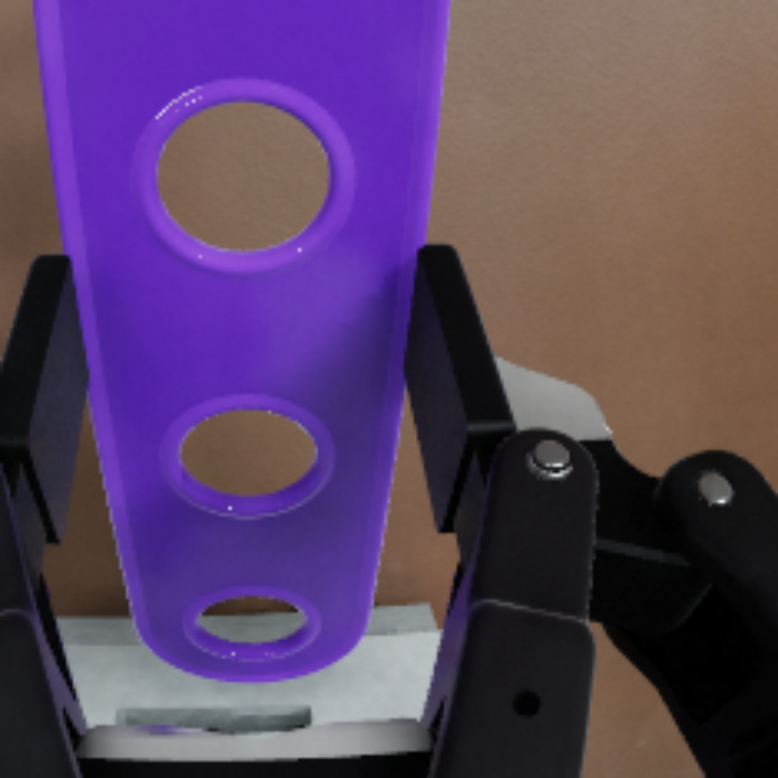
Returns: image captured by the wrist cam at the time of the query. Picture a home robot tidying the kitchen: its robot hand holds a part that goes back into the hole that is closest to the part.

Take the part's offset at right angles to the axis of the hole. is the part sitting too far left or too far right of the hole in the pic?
too far right
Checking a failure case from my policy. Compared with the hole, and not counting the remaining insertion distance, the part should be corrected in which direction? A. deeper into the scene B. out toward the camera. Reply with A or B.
B
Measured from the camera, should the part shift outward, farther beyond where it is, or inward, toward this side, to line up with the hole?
Inward
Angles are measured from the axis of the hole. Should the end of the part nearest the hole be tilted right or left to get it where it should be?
right
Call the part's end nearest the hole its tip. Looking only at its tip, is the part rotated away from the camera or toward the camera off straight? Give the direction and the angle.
Toward the camera, 4°
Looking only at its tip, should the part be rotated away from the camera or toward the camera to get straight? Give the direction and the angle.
Away from the camera, 4°
